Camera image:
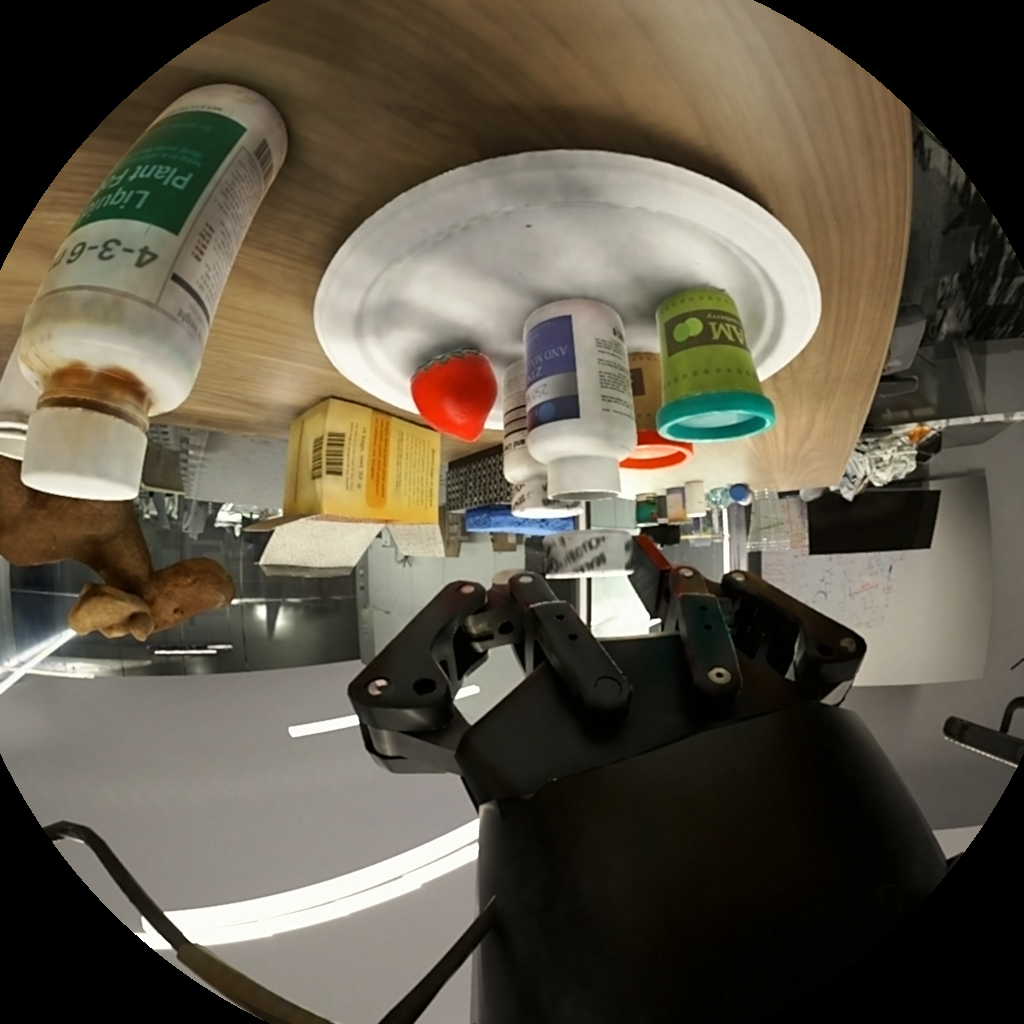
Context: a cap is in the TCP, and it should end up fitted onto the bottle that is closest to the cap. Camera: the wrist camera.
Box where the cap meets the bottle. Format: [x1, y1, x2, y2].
[540, 470, 670, 600]
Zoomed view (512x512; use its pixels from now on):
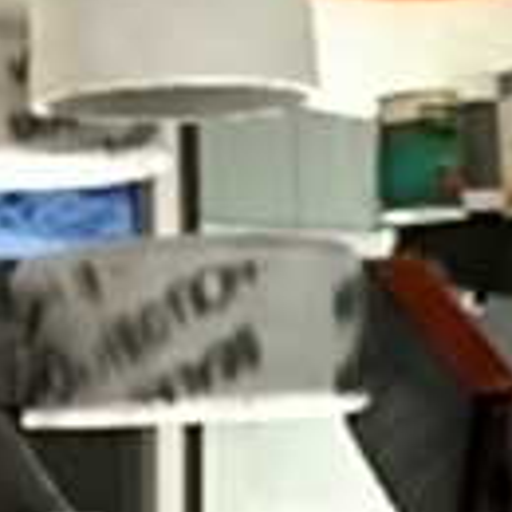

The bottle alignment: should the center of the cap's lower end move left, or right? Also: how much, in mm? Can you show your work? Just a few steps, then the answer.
Leading end at [185, 255], bottle at [176, 103]
Gap along the axis ≈ 15.5 mm
Pushed straight on, it lands at [181, 114]
Its miss has a component of 4.4 px right
Scale that way ≈ 9.28 px/mm
Offset = 4.4 / 9.28 = 0.5 mm
Answer: 0.5 mm left

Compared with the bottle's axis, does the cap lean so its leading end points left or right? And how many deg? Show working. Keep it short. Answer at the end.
Leading end at [185, 255]
10 mm back along its center line: [189, 346]
If it were straight, that would be at [187, 347]
The difference has a component of 2.0 px right
At about 9.16 px/mm, that's 2.0 / 9.16 = 0.2 mm
Its tail end leans asin(0.2 / 10) = 1° that way, so its leading end points left
Answer: 1 degree left

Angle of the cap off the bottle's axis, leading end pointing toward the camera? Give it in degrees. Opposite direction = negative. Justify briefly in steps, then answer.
If it were straight, the cap would be seen about 88° from end-on
It's seen about 83° from end-on
Its tail end leans 88 - 83 = 5° toward the camera, so its leading end points away from the camera
Answer: -5

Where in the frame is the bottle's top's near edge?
[175, 82]

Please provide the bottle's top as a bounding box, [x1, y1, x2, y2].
[31, 81, 322, 122]

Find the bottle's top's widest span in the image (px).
292

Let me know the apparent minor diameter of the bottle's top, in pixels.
40

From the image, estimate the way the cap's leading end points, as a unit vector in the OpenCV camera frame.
[-0.02, -0.98, 0.18]
